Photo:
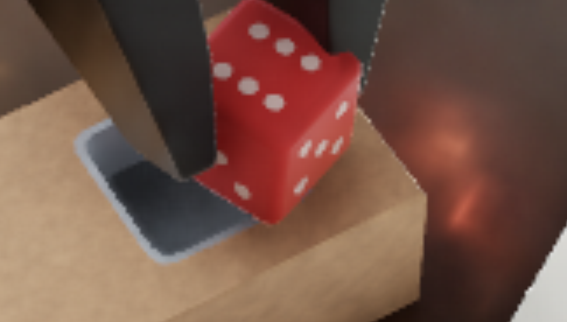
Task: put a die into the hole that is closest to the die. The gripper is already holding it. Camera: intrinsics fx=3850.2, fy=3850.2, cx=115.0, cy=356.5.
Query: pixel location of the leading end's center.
(256, 153)

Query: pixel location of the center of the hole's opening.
(191, 165)

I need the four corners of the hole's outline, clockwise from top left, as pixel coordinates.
(76, 141), (220, 72), (308, 189), (162, 261)

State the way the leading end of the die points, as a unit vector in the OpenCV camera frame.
[-0.03, 0.54, 0.84]

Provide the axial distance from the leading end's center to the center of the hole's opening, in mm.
1.3

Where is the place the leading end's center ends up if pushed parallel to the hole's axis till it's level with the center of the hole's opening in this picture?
(256, 161)

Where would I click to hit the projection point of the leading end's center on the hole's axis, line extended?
(191, 157)

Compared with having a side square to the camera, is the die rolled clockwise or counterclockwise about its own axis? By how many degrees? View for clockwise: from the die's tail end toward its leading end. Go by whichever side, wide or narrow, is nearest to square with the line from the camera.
31° clockwise

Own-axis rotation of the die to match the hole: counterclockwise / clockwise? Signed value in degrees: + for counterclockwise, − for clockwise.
-23

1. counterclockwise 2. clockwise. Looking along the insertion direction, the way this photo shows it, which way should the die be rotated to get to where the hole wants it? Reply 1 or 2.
2

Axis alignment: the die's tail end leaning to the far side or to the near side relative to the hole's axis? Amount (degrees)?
0°

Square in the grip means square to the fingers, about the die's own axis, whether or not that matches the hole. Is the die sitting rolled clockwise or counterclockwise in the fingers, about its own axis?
Counterclockwise

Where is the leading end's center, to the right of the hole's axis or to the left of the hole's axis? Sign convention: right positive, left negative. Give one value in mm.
6.4

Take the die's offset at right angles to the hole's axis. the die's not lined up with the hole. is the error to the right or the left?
to the right

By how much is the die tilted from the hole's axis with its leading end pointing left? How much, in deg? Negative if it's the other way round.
3

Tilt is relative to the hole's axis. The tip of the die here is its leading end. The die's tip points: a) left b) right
a

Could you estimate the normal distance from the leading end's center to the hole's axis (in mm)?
6.4
